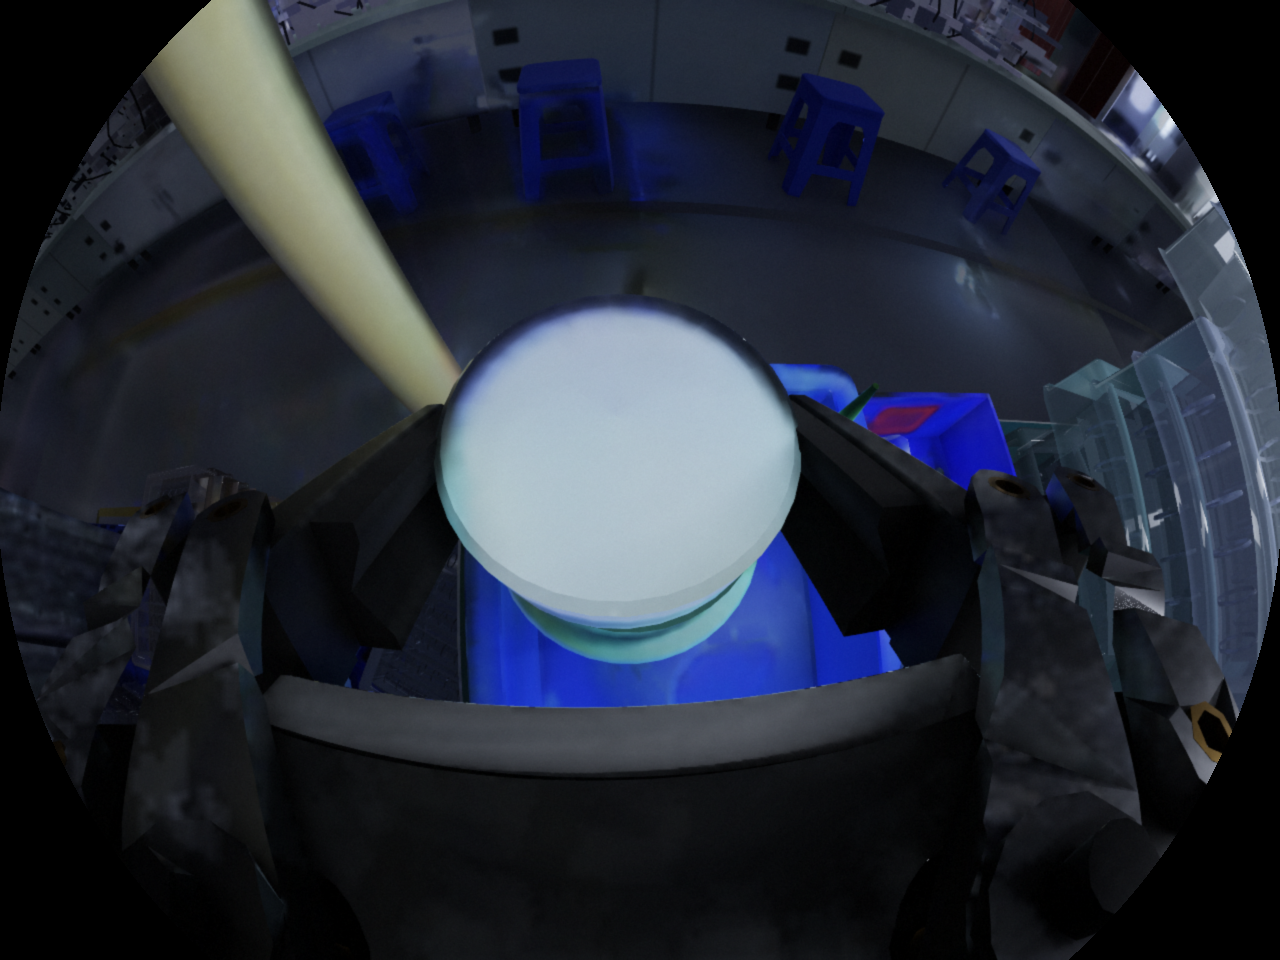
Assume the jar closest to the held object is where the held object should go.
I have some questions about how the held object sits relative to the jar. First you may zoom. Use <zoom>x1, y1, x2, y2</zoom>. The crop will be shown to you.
<zoom>390, 250, 890, 750</zoom>
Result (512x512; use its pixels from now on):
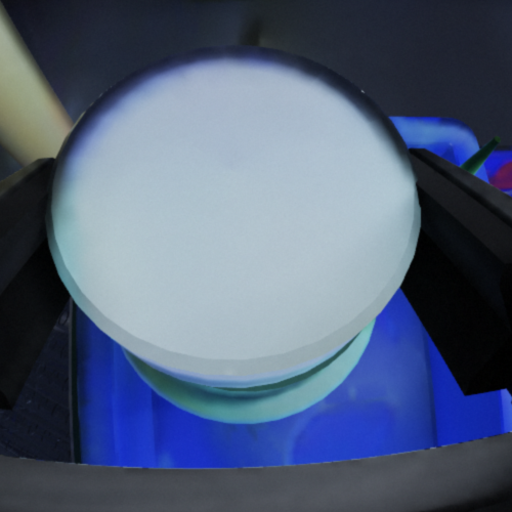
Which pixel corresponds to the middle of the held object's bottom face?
(233, 222)
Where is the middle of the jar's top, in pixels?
(246, 248)
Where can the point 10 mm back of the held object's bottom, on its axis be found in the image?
(232, 198)
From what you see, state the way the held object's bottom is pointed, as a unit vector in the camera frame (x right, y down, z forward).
[-0.03, 0.42, 0.91]
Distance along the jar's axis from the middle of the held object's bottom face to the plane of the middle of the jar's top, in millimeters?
5.6 mm
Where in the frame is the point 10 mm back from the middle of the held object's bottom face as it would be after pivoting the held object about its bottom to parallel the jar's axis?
(233, 204)
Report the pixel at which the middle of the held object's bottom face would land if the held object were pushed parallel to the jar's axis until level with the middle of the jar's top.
(233, 231)
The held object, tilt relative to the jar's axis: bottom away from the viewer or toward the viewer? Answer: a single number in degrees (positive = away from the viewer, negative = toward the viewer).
-6.8
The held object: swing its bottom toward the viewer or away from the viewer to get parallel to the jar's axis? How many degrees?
6.8 degrees away
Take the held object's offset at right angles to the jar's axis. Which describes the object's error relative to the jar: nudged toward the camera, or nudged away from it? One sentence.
It's nudged away from the camera.
